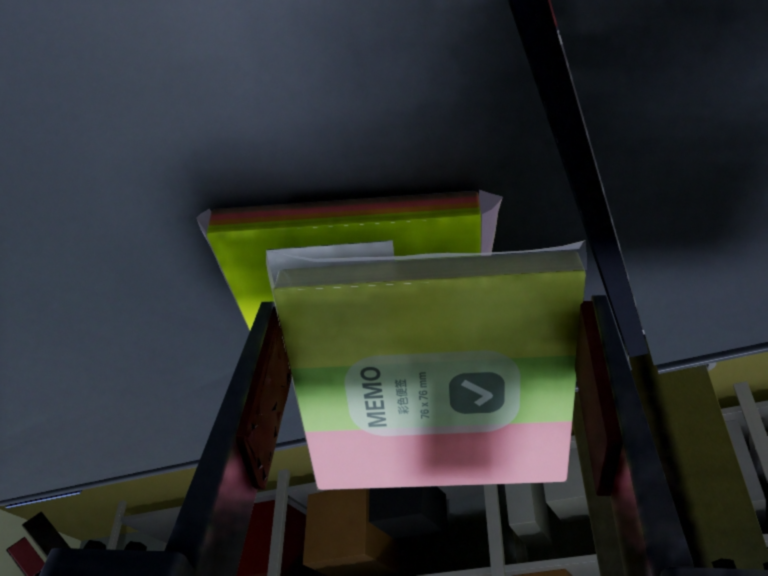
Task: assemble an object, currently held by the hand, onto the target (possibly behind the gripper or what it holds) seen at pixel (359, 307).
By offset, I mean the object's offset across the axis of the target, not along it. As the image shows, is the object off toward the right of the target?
Yes
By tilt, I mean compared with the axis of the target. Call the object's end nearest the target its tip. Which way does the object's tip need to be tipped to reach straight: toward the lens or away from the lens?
Toward the lens, by 18°.
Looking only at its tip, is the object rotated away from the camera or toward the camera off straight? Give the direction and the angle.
Away from the camera, 18°
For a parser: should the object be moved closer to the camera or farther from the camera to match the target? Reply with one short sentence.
It should be moved farther from the camera.
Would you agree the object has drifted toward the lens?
Yes
